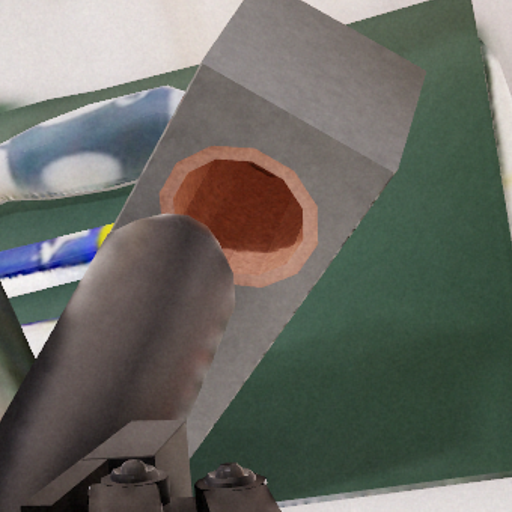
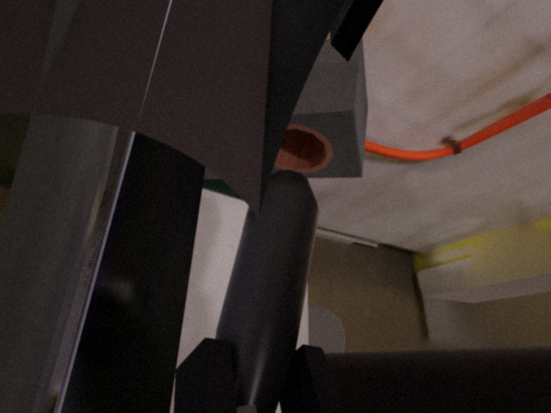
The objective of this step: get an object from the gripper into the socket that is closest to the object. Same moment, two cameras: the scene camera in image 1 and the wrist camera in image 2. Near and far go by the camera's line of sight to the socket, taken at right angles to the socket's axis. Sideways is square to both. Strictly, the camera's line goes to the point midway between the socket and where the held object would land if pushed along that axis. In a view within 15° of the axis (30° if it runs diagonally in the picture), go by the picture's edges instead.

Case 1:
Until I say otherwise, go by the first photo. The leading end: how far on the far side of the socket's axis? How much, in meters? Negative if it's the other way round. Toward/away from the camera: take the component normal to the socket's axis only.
-0.003
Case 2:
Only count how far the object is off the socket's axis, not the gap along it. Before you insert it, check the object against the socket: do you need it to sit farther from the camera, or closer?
Farther
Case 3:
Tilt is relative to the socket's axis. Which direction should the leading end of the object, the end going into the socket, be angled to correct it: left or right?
right
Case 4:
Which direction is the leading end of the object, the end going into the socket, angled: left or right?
left
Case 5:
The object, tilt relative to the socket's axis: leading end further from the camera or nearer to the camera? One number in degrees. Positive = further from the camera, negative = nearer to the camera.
-1
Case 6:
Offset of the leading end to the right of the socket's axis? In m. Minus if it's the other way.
-0.006
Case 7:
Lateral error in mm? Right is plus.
-6 mm
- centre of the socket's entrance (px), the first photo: (237, 218)
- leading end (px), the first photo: (180, 248)
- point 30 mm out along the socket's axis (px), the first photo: (191, 313)
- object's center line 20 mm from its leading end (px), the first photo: (145, 320)
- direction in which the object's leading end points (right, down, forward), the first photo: [0.31, -0.53, 0.79]
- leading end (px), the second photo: (289, 181)
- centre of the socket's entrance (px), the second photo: (295, 150)
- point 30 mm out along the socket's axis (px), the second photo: (282, 215)
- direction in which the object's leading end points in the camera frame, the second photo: [0.20, -0.86, 0.47]
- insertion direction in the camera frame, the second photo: [0.19, -0.84, 0.50]
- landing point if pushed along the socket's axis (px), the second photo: (298, 139)
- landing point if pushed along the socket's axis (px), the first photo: (212, 190)
